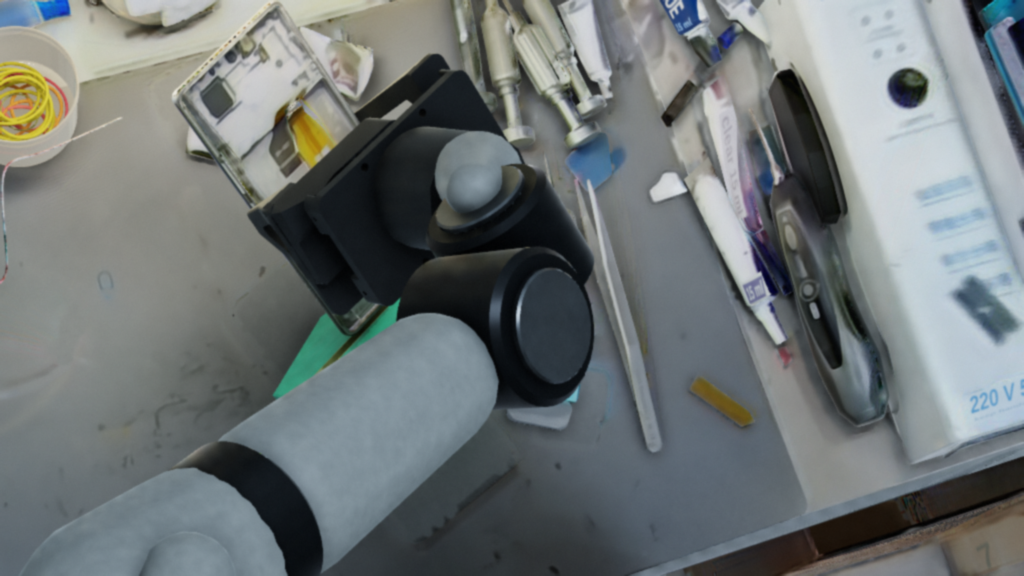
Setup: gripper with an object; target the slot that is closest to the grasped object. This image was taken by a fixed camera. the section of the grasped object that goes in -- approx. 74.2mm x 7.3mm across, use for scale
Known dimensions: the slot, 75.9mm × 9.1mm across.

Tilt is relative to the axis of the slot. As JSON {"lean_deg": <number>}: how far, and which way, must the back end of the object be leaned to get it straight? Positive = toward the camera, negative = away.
{"lean_deg": -8}

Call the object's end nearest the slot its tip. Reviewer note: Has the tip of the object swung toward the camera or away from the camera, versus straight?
The tip has swung 8° away from the camera.

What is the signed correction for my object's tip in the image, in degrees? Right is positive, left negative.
5°

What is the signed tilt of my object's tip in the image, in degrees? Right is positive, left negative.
-5°

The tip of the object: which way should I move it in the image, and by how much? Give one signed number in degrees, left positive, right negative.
-5°

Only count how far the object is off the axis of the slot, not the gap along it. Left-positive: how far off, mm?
-21.5 mm

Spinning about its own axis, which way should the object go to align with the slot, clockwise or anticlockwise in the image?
It should go clockwise.
